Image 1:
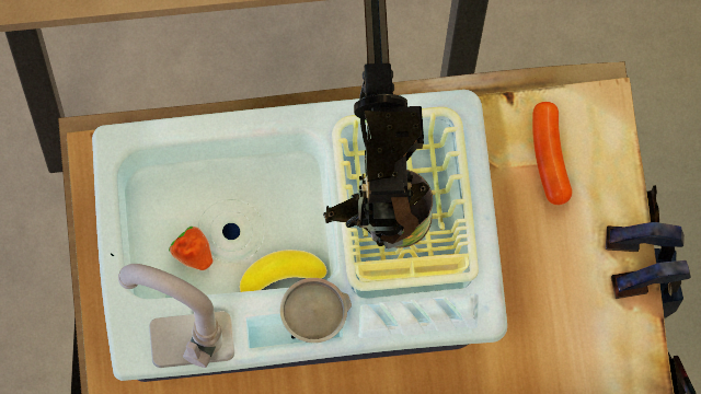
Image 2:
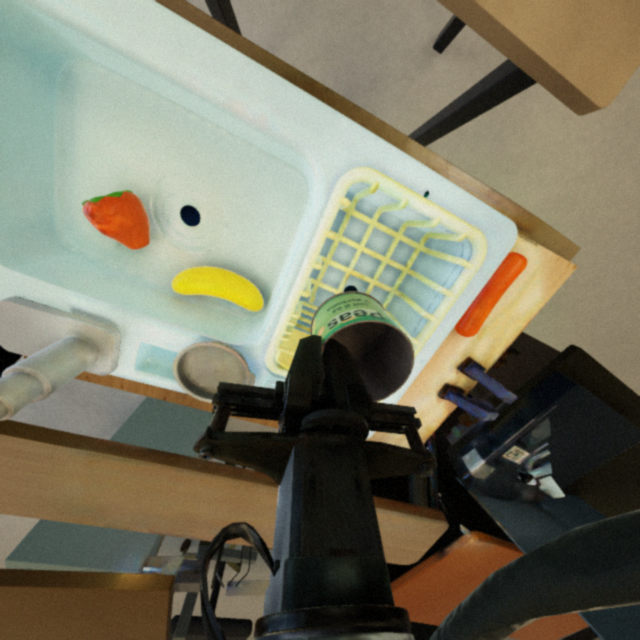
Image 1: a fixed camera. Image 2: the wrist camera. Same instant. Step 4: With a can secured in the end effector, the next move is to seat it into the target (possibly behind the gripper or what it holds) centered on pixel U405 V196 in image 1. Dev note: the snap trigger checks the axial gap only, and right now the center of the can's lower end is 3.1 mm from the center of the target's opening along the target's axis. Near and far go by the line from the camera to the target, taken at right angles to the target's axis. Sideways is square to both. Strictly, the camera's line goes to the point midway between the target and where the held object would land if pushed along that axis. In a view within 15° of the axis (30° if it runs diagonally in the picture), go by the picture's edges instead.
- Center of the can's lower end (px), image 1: (398, 216)
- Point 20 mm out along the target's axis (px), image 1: (405, 191)
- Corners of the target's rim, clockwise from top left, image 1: (338, 122), (453, 112), (472, 272), (355, 283)
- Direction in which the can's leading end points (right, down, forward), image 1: [-0.01, 0.29, 0.96]
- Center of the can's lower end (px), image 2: (349, 328)
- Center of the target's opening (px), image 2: (368, 310)
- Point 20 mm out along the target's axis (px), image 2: (375, 320)
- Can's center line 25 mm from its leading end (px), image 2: (355, 343)
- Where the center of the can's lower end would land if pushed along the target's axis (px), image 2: (348, 327)
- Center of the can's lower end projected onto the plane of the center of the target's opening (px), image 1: (398, 216)

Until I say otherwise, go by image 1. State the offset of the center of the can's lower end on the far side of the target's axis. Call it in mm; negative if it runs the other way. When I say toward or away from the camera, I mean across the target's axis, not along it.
-21

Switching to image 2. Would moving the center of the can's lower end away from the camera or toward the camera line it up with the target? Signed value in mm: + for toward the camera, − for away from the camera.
5

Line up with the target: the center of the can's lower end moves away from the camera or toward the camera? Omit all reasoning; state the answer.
Toward
